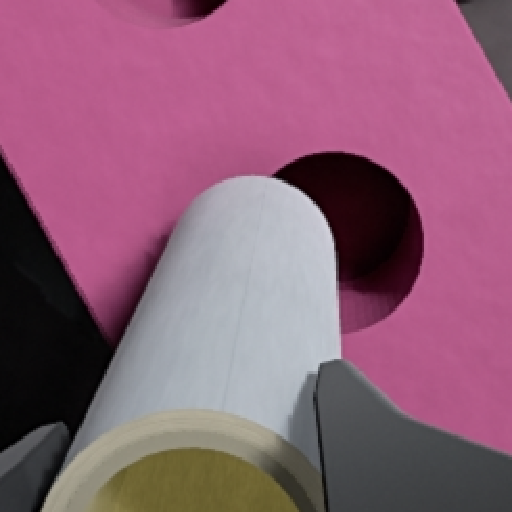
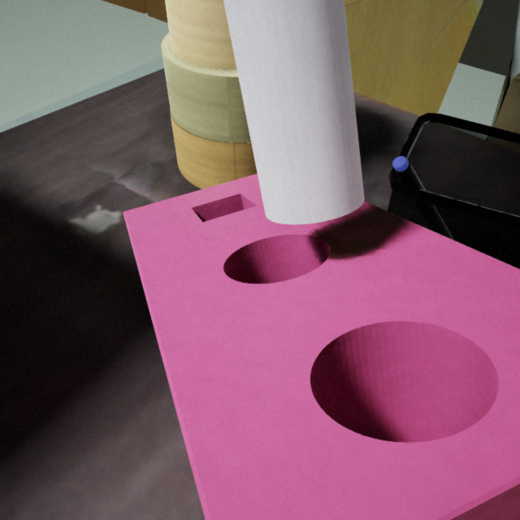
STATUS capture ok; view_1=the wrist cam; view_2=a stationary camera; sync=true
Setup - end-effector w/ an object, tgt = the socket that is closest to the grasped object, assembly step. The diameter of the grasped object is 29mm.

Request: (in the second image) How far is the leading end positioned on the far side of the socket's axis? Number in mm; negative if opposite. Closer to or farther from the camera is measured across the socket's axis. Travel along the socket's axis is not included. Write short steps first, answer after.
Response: The second image: leading end at [314, 205], socket at [276, 256]
The first image: leading end at [252, 258], socket at [333, 243]
Let g be the gap along the axis, d the offset away from the second image's camera, and s the offset to the right in the second image
s ≈ 14.0 mm
In the second image it looks 12.6 mm out along the axis: 0.91 g + 0.42 d - 0.02 s = 12.6
In the first image it looks 1.9 mm out along the axis: 0.22 g + 0.97 d + 0.11 s = 1.9
Solving: g = 15.6 mm, d = -3.2 mm
Final answer: -3.2
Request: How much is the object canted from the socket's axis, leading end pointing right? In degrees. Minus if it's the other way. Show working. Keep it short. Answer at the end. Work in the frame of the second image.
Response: Leading end at [314, 205]
50 mm back along its center line: [285, 16]
If it were straight, that would be at [285, 16]
The difference has a component of 0.7 px right
At about 4.06 px/mm, that's 0.7 / 4.06 = 0.2 mm
Its rear end leans asin(0.2 / 50) = 0° that way
Final answer: 0
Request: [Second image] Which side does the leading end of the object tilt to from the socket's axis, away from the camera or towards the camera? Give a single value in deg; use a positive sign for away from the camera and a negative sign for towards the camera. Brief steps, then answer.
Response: If it were straight, the object would be seen about 71° from end-on
It's seen about 72° from end-on
Its rear end leans 72 - 71 = 1° away from the camera, so its leading end points towards the camera
Final answer: -1
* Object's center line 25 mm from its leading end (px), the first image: [244, 299]
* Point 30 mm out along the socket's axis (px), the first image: [335, 284]
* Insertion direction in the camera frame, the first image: [0.00, 0.00, 1.00]
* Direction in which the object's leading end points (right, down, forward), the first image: [0.00, -0.02, 1.00]
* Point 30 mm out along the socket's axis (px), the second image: [257, 164]
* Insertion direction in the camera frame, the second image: [0.19, 0.89, 0.42]
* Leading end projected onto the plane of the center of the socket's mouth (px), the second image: [321, 253]
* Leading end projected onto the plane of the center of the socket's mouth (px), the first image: [256, 238]
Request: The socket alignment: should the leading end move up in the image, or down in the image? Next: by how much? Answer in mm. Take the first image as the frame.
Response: 0.7 mm down
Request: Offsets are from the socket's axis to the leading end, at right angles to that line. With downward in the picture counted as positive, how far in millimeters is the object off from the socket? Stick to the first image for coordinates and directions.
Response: -0.7 mm
